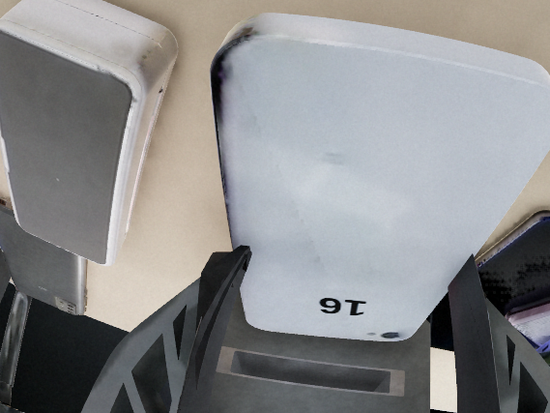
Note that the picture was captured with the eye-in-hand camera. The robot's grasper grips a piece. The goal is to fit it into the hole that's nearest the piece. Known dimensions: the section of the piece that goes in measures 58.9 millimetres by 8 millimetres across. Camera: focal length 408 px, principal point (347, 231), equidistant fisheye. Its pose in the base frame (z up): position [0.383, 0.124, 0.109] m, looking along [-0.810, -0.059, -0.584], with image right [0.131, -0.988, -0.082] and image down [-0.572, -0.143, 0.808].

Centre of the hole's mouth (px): (311, 373)
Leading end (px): (328, 327)
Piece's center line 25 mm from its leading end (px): (336, 298)
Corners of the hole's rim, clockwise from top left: (234, 350), (390, 371), (389, 393), (229, 372)
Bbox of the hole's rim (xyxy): [229, 350, 390, 393]
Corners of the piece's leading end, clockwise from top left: (260, 310), (396, 323), (396, 342), (257, 330)
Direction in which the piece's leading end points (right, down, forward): [-0.14, 0.56, 0.81]
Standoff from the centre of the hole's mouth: 9 mm
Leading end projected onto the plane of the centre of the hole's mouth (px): (326, 336)
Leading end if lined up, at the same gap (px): (312, 366)
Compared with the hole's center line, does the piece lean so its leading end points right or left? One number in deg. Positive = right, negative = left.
-0.7
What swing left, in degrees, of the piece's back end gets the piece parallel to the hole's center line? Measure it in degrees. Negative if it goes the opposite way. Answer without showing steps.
0.7
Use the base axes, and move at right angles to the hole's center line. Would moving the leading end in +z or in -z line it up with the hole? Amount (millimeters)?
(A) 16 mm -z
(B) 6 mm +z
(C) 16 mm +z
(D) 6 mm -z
C
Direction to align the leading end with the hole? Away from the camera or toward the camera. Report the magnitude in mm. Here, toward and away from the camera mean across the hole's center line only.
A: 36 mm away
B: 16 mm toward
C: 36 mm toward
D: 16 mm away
B
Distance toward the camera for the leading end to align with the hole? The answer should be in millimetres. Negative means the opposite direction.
16
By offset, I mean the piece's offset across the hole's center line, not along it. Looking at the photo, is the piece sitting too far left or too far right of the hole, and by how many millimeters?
Too far right, 3 mm
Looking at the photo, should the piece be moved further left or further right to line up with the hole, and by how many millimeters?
Further left, 3 mm
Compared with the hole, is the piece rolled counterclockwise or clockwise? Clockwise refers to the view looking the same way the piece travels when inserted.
Counterclockwise
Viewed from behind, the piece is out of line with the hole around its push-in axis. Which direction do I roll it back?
Clockwise
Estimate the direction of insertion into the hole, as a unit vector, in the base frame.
[-1.00, 0.00, 0.00]
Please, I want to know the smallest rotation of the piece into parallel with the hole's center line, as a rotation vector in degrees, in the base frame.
[0, 0, 1]
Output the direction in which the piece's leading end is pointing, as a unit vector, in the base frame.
[-1.00, 0.01, -0.01]
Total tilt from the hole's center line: 0.8°
